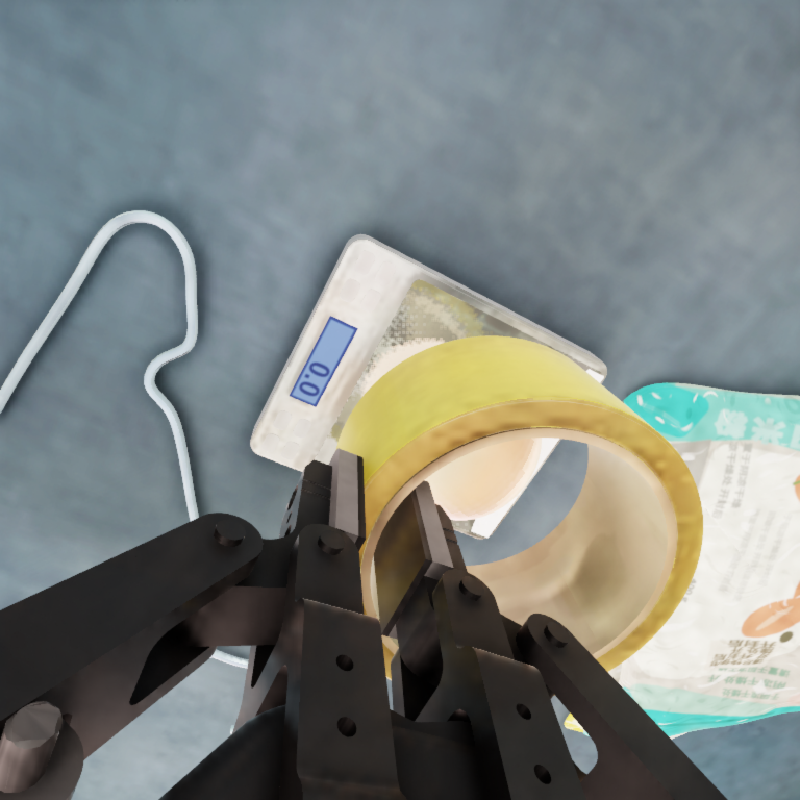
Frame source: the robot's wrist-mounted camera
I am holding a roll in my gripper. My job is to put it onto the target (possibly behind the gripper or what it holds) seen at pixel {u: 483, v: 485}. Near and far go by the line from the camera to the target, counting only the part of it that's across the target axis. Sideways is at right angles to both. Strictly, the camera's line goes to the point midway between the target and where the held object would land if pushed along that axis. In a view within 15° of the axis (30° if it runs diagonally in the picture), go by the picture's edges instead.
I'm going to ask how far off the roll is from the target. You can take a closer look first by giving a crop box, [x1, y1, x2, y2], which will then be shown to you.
[170, 260, 580, 670]
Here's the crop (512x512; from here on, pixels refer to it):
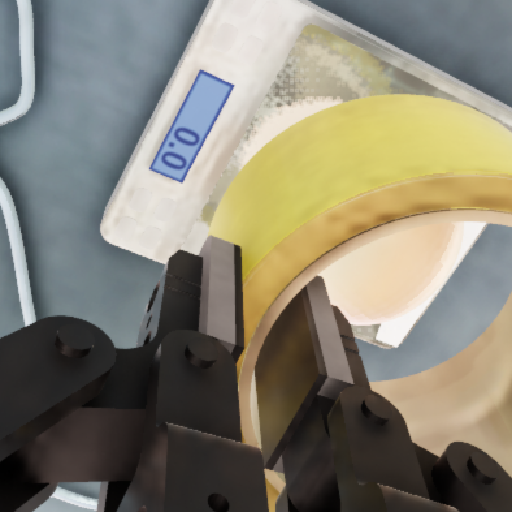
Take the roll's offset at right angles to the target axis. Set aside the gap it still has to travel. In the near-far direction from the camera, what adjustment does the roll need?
Move it farther from the camera.
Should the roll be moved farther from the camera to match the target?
Yes
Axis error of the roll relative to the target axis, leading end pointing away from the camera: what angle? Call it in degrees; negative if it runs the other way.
+1
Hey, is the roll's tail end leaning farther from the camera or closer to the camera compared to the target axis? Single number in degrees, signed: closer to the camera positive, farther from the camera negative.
+1
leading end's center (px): (383, 266)
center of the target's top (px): (390, 281)
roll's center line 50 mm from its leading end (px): (435, 384)
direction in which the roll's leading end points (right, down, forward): [-0.10, -0.39, 0.92]
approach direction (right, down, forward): [-0.10, -0.40, 0.91]
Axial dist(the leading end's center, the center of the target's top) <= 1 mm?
yes
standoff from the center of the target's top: 1.0 mm
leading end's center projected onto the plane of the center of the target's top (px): (382, 265)
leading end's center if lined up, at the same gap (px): (391, 283)
